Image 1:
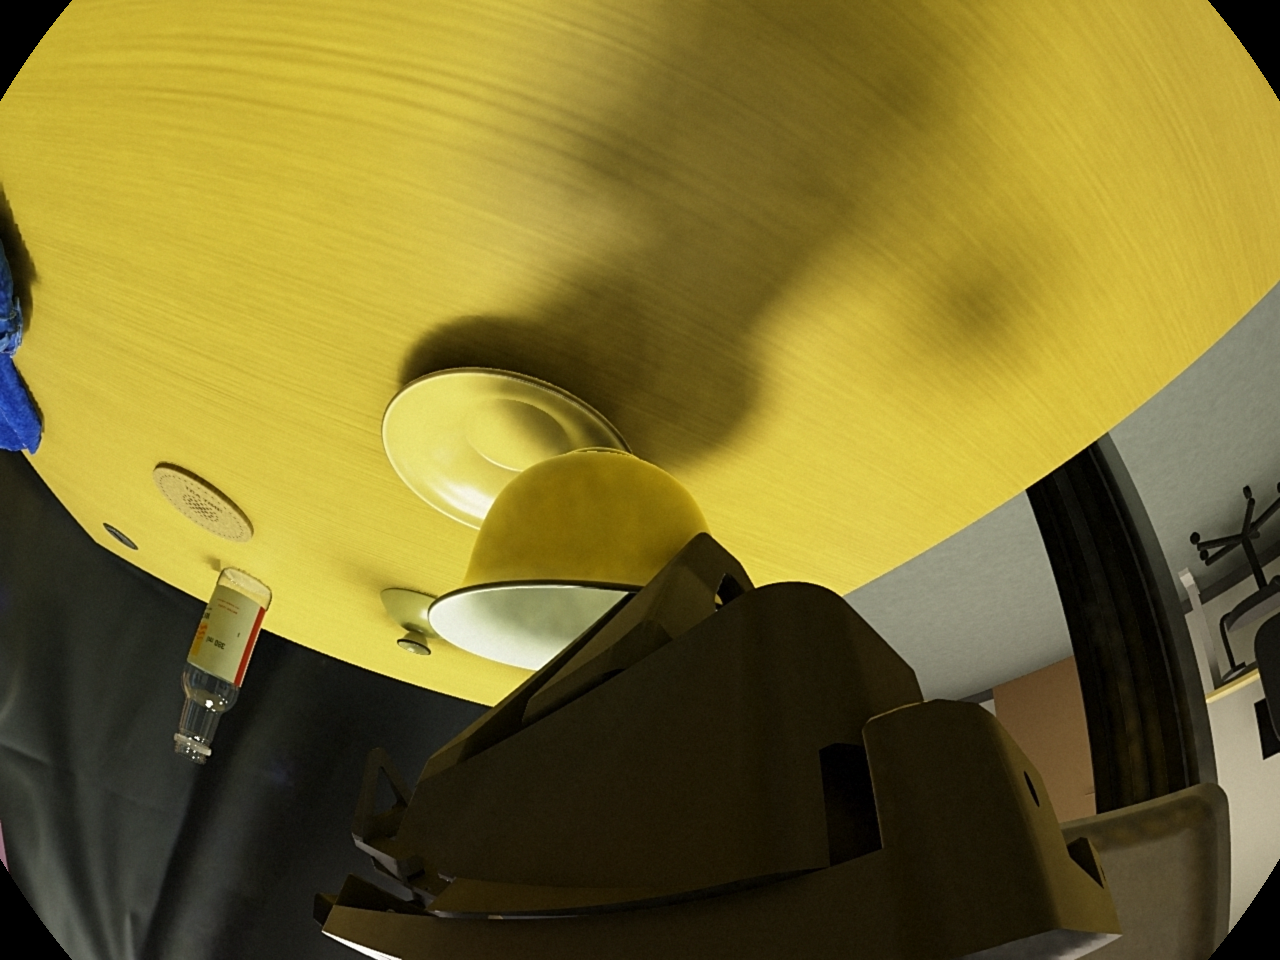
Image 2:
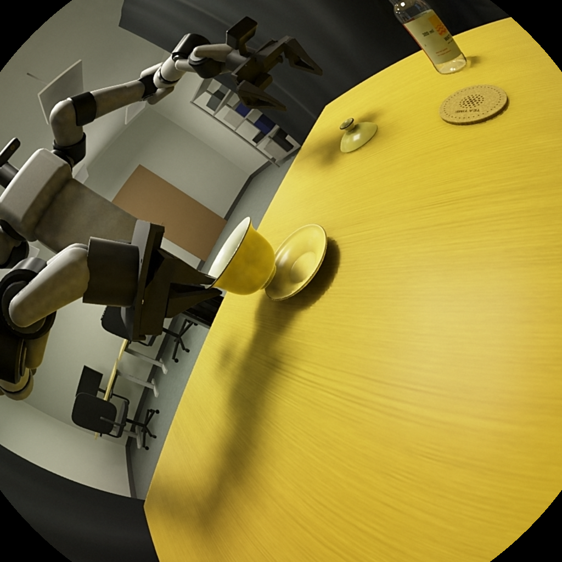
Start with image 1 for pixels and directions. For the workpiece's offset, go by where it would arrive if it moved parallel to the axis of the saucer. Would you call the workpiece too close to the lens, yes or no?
Yes
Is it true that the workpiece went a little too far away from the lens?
No
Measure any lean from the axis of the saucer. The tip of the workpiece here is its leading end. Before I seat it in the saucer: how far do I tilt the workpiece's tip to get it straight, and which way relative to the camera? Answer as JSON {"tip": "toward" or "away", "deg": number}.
{"tip": "away", "deg": 2.0}
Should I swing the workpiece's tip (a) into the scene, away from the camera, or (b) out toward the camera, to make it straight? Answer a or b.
a
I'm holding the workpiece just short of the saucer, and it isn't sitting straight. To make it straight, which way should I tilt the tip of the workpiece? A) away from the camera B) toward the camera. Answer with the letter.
A
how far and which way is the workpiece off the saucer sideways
32.4 mm right
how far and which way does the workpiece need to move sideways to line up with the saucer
32.4 mm left
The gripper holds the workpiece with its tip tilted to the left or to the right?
The tip is tilted to the left.
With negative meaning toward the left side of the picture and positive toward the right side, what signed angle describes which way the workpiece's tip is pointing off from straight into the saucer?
-5.7°
